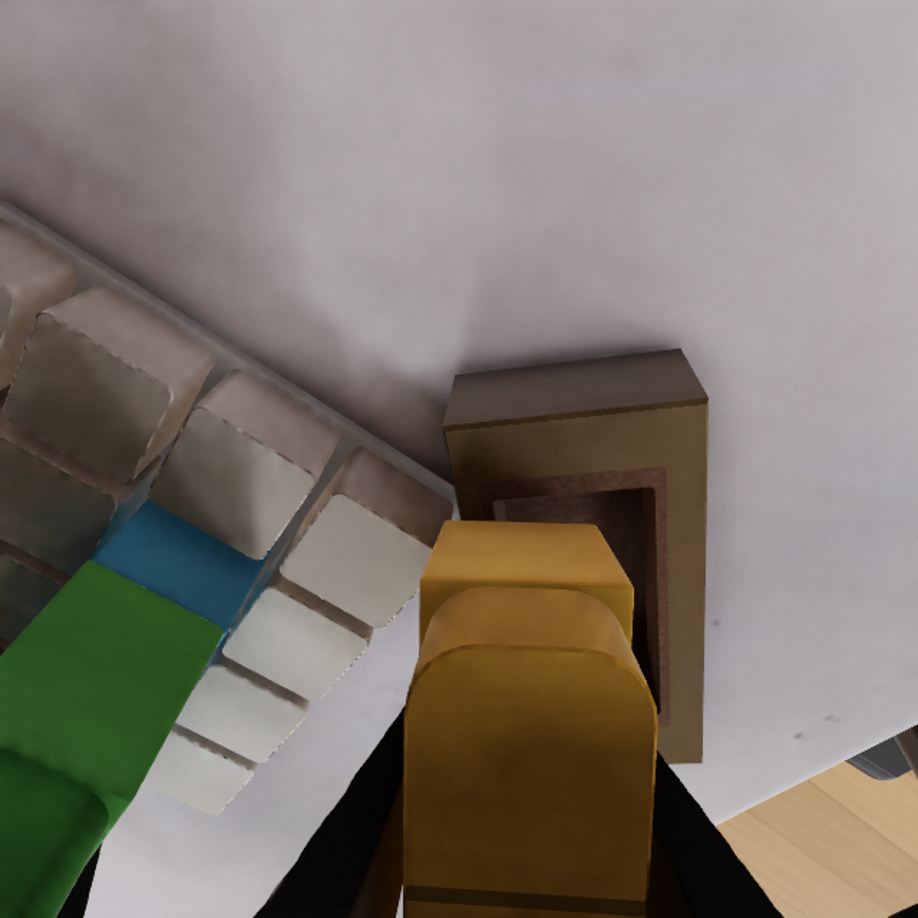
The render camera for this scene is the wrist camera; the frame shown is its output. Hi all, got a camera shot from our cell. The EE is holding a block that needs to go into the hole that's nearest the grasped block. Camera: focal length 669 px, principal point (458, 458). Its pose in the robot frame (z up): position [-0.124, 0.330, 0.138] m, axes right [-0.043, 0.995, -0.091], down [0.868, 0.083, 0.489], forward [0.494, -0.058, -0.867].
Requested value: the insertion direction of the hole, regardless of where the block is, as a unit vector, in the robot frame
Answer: [0.00, 0.00, -1.00]

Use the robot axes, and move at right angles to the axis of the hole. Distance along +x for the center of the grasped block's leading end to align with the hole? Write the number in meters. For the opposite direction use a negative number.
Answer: -0.0014

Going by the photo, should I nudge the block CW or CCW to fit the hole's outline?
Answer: Nudge it 8° CCW.

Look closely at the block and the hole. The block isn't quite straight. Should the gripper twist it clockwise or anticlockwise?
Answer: anticlockwise

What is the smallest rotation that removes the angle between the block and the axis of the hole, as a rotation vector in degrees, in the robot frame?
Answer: [0, 22, 0]

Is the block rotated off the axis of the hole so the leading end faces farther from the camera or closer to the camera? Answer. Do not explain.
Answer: farther

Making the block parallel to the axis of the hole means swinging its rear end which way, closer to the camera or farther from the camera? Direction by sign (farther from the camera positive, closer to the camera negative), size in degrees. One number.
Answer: +22

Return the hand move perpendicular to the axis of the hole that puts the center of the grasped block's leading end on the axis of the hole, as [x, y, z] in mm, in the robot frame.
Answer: [-1.4, 14.3, 0.0]

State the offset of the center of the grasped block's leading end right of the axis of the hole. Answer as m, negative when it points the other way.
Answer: -0.0143

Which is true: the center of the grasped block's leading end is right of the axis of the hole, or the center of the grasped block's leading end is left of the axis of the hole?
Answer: left

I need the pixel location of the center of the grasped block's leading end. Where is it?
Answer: (516, 674)

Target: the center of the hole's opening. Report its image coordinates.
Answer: (583, 616)

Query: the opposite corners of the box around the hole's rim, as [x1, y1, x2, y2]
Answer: [492, 486, 660, 718]

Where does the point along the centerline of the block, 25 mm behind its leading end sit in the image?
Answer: (519, 743)

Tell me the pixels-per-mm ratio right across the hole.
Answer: 4.7

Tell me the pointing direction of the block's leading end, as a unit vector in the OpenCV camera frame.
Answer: [0.06, -0.13, 0.99]

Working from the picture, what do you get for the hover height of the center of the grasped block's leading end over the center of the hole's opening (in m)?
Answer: 0.0169

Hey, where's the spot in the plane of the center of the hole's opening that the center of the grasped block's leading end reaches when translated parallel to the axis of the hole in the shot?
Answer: (517, 615)

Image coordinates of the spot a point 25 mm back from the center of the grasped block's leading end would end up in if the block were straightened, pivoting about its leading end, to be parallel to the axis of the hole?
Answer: (513, 791)
